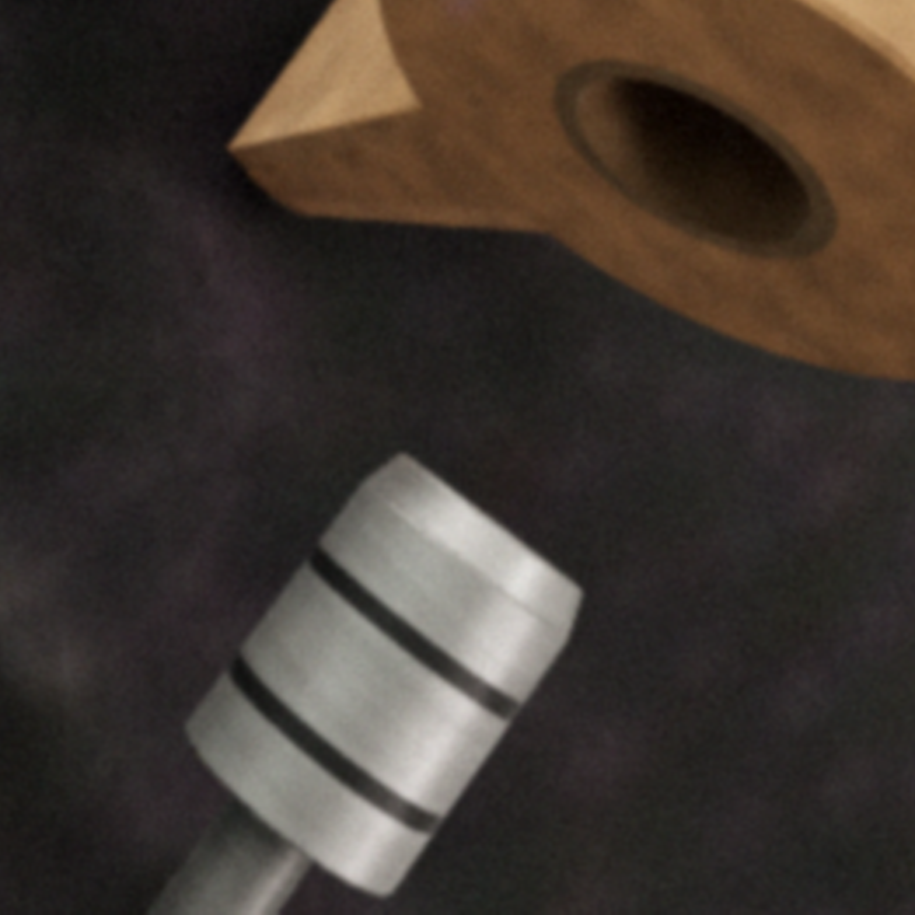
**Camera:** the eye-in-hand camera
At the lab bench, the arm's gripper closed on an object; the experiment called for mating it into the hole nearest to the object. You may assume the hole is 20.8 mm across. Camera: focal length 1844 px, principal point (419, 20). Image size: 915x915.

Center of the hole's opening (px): (690, 162)
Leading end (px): (491, 520)
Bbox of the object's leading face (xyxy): [397, 448, 588, 594]
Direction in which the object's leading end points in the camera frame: [0.60, -0.78, 0.18]
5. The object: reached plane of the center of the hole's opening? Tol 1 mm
No
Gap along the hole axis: 34 mm
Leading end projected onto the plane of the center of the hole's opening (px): (702, 156)
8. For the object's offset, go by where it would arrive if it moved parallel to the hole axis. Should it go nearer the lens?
No
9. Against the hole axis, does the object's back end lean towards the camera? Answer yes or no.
No
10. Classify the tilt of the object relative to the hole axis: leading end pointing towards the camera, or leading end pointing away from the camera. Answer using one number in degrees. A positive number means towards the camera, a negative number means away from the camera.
+14
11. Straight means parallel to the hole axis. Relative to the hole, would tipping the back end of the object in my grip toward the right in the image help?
Yes
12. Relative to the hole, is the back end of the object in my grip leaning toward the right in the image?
No
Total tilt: 15 degrees
